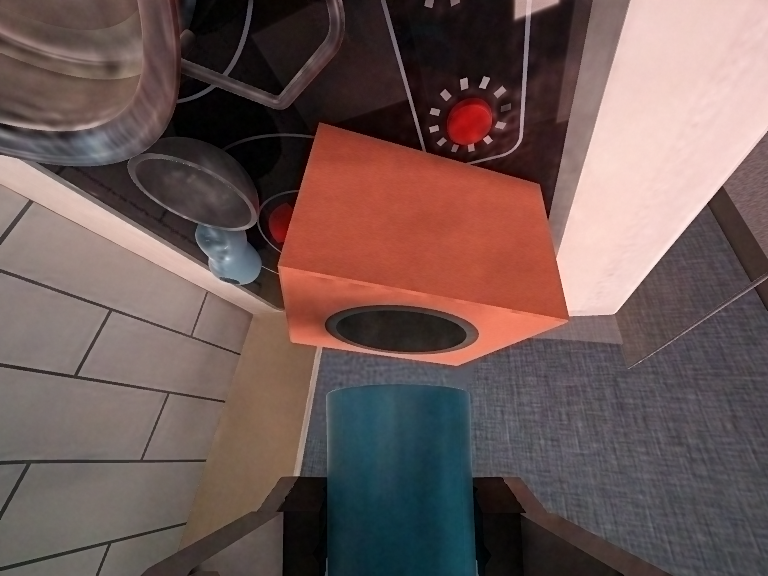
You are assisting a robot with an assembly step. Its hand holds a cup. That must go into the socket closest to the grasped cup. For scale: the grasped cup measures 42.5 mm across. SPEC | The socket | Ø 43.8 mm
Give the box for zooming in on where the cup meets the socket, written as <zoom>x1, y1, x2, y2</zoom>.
<zoom>220, 126, 670, 576</zoom>
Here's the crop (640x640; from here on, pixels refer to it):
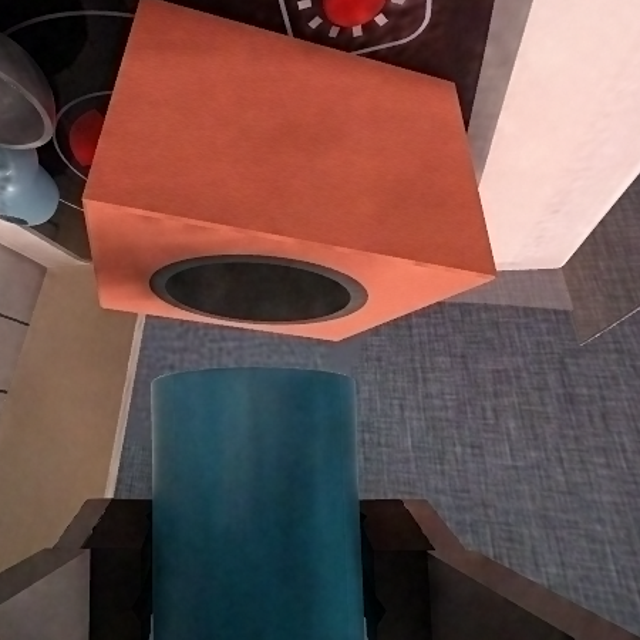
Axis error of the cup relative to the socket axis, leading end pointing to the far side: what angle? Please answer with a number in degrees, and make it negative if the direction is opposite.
1
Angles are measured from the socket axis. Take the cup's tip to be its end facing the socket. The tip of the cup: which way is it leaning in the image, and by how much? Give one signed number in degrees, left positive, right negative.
5°
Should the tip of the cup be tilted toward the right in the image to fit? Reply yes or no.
yes
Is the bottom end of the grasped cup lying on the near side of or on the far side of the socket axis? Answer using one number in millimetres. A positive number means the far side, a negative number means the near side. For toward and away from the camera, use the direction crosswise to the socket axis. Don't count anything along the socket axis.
-2.5
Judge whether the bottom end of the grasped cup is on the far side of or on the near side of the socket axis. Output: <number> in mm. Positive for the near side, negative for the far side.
2.5
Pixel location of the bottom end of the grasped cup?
[252, 383]
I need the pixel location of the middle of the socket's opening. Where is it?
[256, 297]
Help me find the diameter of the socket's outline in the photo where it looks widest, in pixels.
185
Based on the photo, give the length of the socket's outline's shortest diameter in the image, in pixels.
58
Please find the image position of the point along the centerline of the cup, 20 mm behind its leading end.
[254, 494]
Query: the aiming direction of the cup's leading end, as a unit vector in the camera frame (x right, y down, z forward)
[0.00, -0.88, 0.47]
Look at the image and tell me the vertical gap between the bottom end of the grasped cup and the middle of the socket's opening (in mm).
19.8
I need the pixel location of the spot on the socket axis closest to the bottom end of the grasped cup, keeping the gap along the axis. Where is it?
[251, 384]
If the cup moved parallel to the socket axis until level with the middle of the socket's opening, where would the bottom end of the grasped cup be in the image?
[257, 294]
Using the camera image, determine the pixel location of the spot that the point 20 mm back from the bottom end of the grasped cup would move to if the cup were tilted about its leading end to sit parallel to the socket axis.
[245, 494]
